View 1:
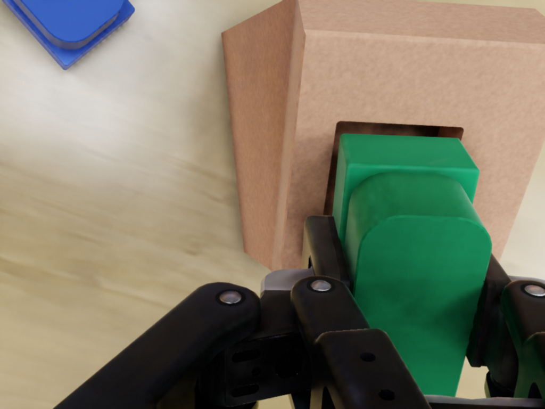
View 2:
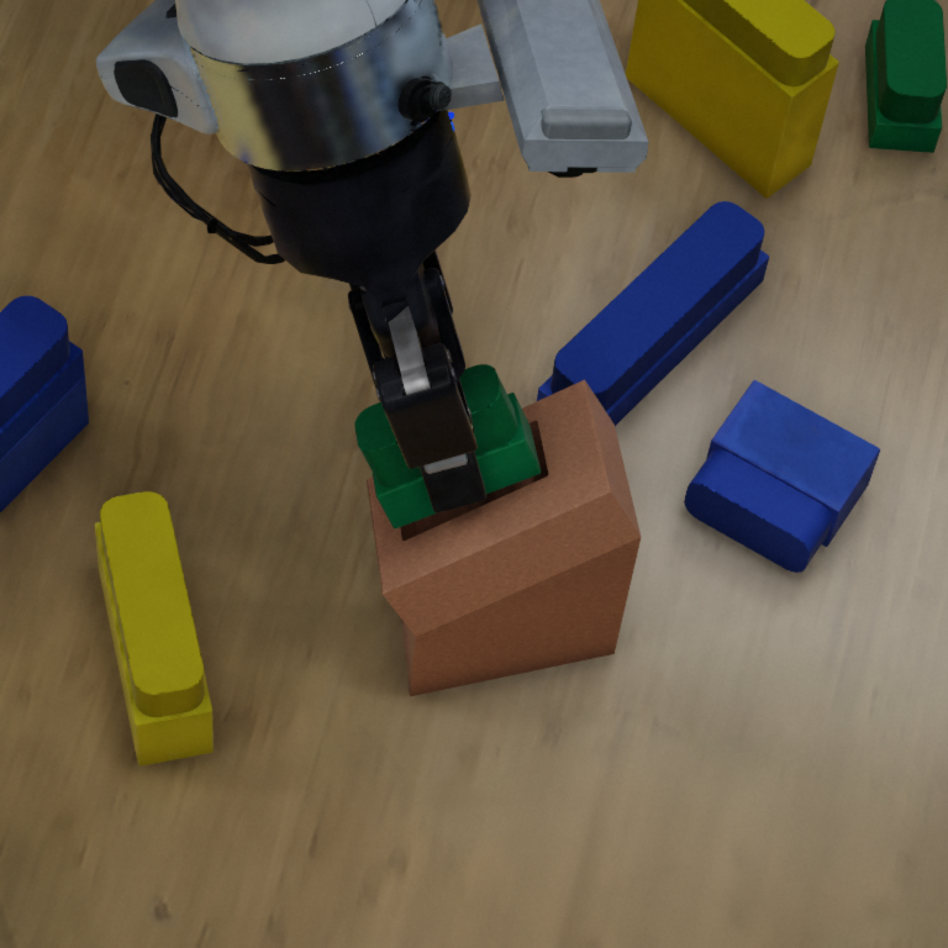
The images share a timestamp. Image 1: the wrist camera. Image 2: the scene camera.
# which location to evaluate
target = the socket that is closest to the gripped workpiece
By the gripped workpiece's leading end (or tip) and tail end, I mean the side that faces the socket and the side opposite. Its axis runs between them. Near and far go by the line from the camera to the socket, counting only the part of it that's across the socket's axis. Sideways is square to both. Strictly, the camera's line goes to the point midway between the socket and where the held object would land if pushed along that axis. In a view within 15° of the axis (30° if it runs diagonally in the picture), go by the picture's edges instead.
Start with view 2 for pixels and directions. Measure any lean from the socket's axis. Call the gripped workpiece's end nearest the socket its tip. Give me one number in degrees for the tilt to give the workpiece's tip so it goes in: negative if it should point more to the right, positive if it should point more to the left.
-6.7°
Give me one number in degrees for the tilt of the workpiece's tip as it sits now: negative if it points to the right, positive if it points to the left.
+6.7°
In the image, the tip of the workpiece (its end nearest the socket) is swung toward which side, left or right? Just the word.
left
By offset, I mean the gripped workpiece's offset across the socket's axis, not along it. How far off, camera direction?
0.6 mm too close to the camera.
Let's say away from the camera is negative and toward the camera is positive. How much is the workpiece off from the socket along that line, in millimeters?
+0.6 mm
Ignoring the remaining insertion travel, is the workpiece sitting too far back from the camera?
No.
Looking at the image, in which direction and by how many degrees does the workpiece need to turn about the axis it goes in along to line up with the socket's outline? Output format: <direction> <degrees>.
clockwise 1.9
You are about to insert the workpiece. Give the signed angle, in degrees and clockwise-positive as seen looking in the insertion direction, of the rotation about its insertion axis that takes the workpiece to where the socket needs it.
+1.9°
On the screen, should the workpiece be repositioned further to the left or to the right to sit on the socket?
It should be repositioned further to the right.
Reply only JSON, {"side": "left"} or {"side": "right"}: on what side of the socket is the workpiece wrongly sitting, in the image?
{"side": "left"}
